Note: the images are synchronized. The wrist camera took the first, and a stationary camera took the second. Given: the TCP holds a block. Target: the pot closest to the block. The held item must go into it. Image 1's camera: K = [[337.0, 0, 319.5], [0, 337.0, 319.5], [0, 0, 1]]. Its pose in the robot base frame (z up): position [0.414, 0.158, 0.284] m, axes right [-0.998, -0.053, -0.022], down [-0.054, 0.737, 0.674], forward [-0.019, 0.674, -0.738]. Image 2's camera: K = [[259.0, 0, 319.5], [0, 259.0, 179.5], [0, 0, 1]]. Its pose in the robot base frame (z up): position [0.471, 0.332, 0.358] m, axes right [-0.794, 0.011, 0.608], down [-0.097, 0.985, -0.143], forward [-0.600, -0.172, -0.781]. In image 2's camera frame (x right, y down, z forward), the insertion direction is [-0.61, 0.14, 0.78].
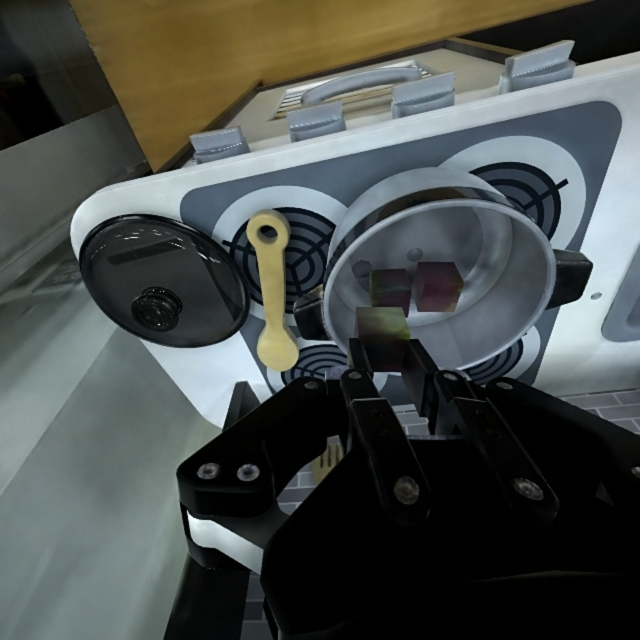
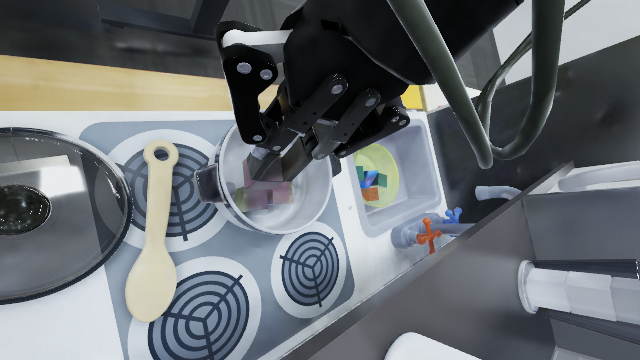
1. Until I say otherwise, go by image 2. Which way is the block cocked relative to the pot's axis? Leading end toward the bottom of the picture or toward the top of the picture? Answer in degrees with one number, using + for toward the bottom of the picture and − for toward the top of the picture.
8
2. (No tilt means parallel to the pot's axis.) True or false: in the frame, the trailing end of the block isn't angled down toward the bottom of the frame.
True
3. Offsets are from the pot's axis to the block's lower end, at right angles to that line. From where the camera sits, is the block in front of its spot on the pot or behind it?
in front
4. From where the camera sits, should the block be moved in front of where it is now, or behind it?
behind
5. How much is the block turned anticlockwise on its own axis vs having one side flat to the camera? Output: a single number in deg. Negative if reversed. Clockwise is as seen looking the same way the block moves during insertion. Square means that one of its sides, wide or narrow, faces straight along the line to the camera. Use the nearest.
-35
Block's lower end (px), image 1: [376, 325]
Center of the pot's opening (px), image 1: [433, 308]
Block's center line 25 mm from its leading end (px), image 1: [382, 354]
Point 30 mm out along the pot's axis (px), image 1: [447, 347]
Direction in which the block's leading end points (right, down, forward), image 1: [0.03, -0.57, 0.82]
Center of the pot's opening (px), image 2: [284, 170]
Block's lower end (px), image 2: [257, 175]
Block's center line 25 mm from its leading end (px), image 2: [269, 166]
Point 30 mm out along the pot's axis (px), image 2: [301, 164]
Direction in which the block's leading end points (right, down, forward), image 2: [-0.59, 0.28, 0.76]
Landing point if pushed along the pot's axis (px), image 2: [254, 176]
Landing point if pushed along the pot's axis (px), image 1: [375, 318]
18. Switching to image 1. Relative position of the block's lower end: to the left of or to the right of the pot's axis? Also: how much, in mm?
Left, 32.4 mm
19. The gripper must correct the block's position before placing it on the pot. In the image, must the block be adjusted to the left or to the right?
To the right
